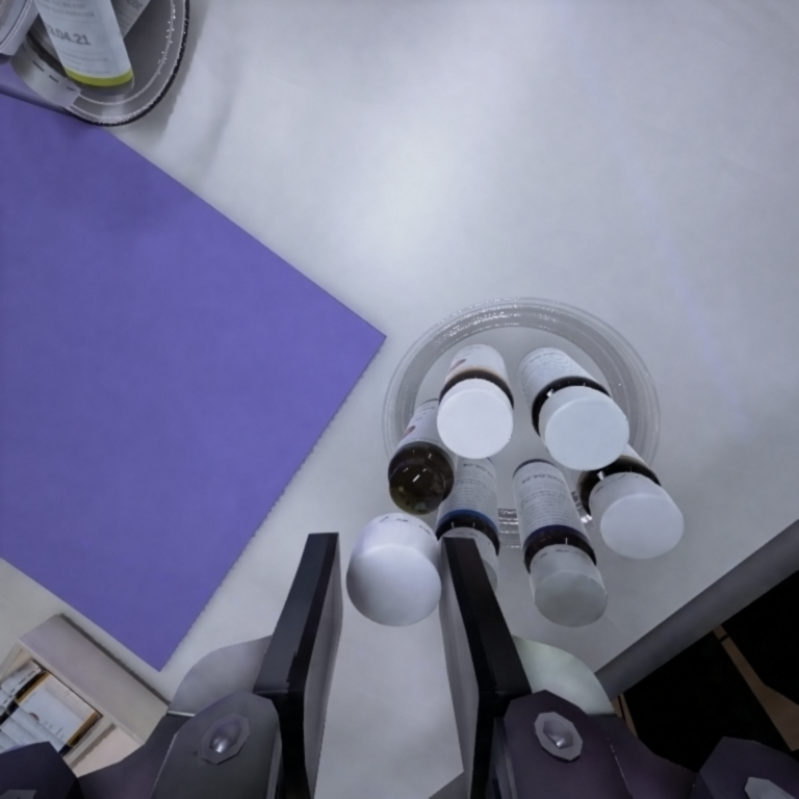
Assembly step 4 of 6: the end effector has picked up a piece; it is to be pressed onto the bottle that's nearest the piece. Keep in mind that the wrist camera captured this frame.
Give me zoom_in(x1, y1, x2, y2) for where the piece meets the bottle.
zoom_in(330, 390, 540, 600)
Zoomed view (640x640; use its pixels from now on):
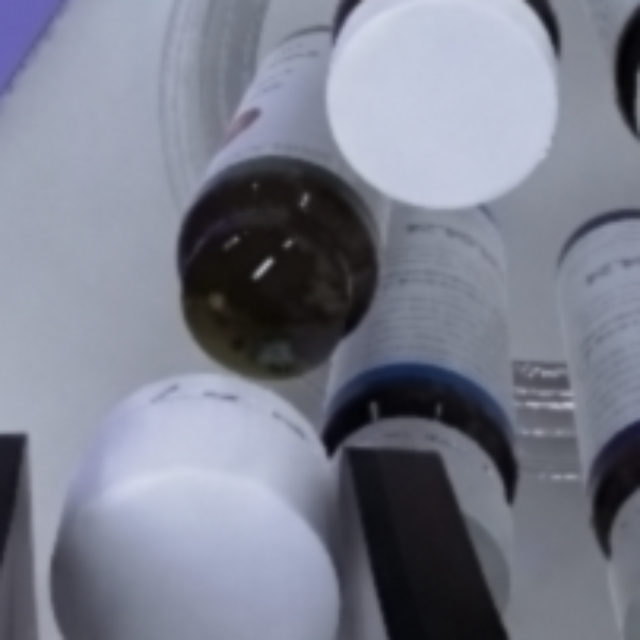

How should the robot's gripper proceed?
Tilt the piece's back end 7° to the left and 5° away from the viewer, pivoting on its leading end. Shift the piece 1.9 mm away from the viewer. Then push it straight on.
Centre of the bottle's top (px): (262, 307)
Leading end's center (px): (207, 484)
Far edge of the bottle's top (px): (240, 376)
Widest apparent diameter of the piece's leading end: 249 px
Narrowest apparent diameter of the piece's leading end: 216 px
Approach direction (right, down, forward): [0.20, -0.29, 0.94]
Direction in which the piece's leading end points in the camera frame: [0.07, -0.25, 0.97]
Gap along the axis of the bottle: 31.4 mm
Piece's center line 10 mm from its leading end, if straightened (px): (180, 572)
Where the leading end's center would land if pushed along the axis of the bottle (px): (267, 293)
